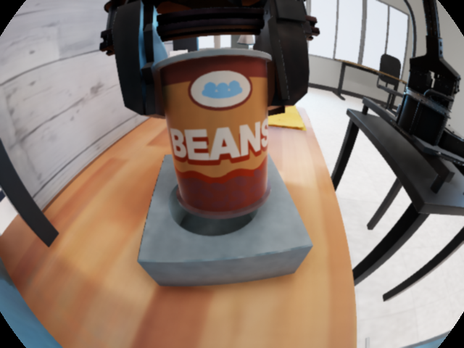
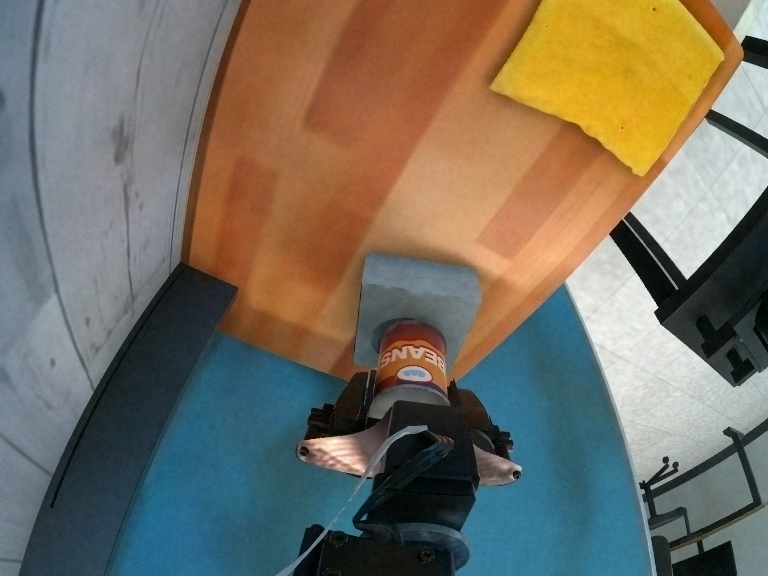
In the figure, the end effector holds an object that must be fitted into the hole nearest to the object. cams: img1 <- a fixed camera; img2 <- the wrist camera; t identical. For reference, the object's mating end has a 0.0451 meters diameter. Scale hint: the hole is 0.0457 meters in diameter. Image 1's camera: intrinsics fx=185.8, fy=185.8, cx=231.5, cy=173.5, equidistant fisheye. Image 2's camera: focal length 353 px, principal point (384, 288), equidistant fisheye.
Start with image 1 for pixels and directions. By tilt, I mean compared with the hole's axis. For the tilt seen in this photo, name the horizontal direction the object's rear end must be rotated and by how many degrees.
Right, 3°
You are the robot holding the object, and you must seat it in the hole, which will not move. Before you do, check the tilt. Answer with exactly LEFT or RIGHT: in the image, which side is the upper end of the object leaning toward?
LEFT
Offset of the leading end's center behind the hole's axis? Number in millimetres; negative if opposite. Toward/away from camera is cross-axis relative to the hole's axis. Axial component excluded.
0.9
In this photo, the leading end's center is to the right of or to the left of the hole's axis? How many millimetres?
right, 5.1 mm
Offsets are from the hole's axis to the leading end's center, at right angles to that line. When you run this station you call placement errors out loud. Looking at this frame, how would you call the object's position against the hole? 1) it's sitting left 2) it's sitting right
2
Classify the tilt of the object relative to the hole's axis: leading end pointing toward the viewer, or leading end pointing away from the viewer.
toward
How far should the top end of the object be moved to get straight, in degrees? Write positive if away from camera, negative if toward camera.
-11°
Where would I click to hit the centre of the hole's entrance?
(213, 197)
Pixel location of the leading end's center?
(223, 188)
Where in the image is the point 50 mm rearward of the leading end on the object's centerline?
(214, 78)
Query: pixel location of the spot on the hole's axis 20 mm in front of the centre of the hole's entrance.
(211, 163)
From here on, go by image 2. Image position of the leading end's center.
(412, 347)
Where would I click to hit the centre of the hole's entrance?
(404, 341)
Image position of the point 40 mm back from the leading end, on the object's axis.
(410, 392)
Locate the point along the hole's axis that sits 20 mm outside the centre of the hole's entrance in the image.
(403, 366)
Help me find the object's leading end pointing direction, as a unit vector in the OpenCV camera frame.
[0.09, -0.50, 0.86]
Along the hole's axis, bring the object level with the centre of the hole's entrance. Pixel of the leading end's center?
(412, 342)
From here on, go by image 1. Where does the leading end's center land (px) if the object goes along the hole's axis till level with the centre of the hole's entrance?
(223, 195)
